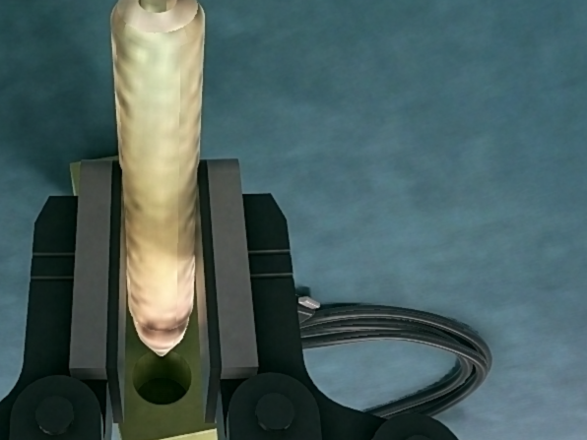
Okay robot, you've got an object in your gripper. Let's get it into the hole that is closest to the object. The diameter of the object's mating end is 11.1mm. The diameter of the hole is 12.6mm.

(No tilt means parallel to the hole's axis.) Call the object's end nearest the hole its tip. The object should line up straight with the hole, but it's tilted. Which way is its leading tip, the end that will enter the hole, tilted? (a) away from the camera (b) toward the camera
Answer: b

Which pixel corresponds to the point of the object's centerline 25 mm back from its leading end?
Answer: [160, 286]

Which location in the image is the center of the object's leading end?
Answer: [161, 352]

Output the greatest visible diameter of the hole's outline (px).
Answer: 59

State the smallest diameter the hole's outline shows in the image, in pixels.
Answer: 55

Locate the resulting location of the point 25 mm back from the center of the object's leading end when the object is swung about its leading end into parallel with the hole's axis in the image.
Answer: [161, 296]

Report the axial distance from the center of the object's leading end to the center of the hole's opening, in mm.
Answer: 4

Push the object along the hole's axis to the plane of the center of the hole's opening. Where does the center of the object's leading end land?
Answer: [161, 360]

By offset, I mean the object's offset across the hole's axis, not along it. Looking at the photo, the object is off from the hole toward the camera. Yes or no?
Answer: No

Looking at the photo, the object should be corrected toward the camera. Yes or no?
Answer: Yes

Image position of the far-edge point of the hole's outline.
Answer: [162, 349]

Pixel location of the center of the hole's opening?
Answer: [161, 376]

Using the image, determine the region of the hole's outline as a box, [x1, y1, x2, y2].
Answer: [132, 349, 191, 404]

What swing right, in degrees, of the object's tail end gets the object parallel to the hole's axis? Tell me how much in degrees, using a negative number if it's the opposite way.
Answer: 1

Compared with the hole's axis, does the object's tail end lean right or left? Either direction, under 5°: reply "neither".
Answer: neither

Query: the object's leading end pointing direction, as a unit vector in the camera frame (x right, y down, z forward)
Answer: [0.01, 0.60, 0.80]

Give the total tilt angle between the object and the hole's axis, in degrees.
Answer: 5
